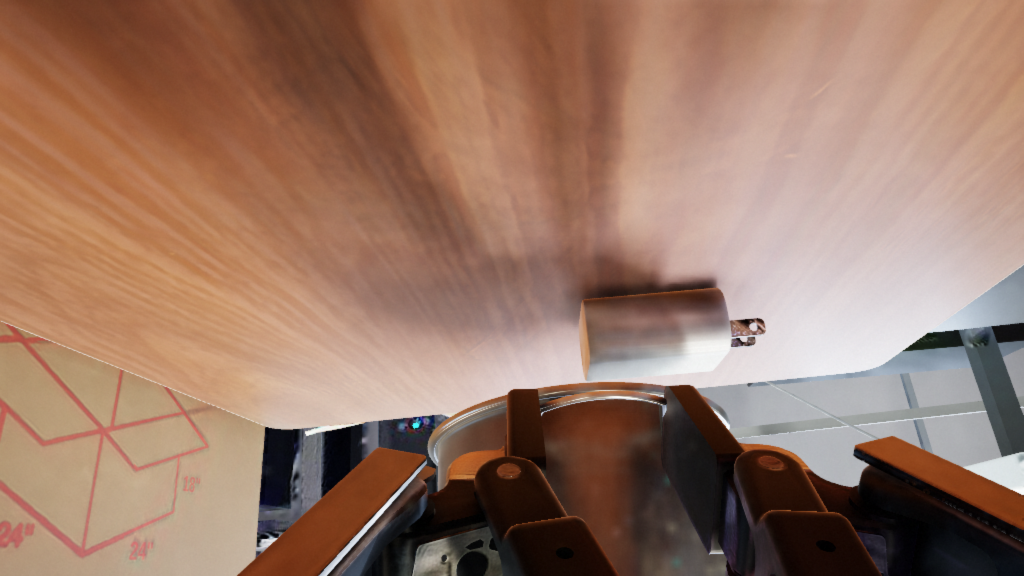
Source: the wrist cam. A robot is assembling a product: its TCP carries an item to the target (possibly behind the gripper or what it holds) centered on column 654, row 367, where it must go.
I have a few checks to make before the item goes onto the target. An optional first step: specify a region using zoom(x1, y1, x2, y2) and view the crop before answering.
zoom(270, 36, 810, 576)
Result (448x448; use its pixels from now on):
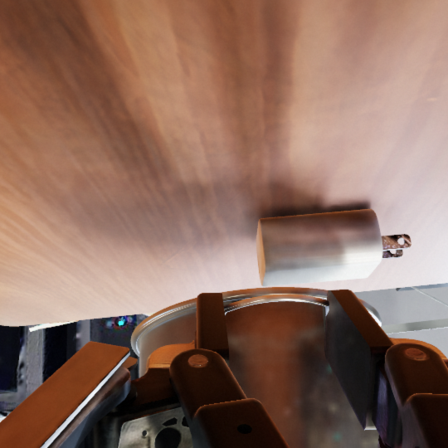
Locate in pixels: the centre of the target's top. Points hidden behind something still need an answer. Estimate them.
(318, 275)
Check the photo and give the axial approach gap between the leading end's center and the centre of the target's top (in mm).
24 mm
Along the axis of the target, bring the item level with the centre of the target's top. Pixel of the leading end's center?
(247, 275)
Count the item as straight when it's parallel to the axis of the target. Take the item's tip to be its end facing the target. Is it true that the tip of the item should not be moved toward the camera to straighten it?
No
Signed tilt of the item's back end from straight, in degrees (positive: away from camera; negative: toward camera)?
-9°
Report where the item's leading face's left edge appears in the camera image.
(132, 348)
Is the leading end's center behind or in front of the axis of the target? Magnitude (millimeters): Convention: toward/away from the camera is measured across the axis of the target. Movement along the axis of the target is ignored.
in front, 14 mm
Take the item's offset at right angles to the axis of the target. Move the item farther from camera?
Yes
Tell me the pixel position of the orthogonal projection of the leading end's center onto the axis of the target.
(327, 333)
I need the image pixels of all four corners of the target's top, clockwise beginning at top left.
(264, 270), (384, 260), (367, 279), (260, 288)
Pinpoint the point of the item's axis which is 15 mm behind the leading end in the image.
(258, 373)
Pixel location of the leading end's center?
(254, 335)
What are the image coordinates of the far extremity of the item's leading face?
(264, 367)
